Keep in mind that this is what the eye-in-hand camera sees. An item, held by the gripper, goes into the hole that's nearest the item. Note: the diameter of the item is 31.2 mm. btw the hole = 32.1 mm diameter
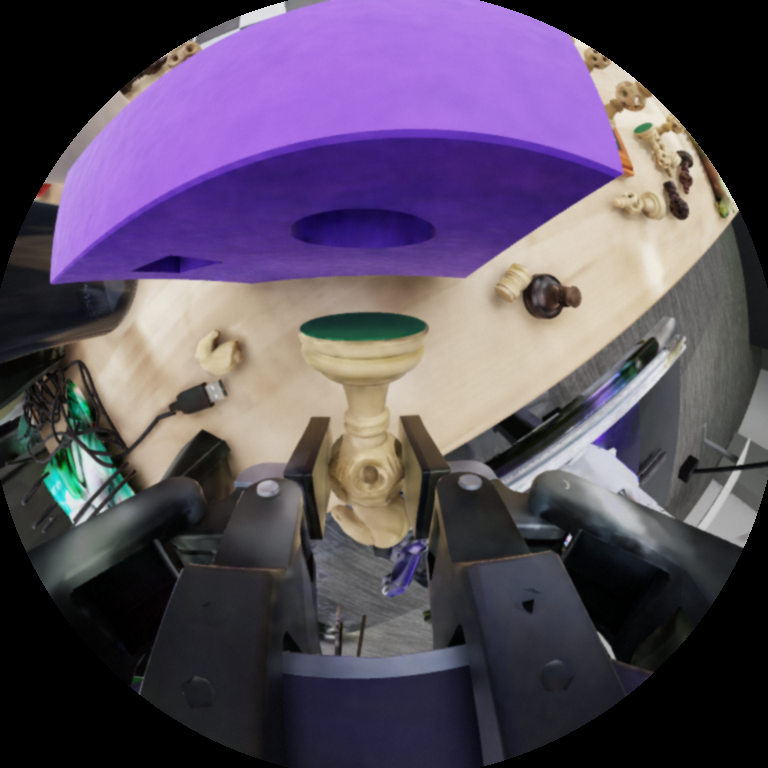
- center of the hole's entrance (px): [362, 232]
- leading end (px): [363, 322]
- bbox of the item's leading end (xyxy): [297, 311, 429, 338]
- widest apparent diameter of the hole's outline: 147 px
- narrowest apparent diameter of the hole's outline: 39 px
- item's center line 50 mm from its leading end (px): [368, 479]
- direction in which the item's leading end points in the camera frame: [0.00, -0.91, -0.42]
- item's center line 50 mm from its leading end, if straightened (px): [364, 494]
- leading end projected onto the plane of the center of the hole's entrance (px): [364, 238]

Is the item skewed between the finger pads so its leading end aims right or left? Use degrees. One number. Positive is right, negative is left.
-1

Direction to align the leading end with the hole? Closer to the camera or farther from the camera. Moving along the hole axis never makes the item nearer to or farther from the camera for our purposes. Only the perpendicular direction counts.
closer

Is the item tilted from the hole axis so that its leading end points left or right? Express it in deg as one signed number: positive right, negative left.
-1

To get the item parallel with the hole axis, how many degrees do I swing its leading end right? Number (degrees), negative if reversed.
1

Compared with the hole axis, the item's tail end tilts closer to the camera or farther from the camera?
farther
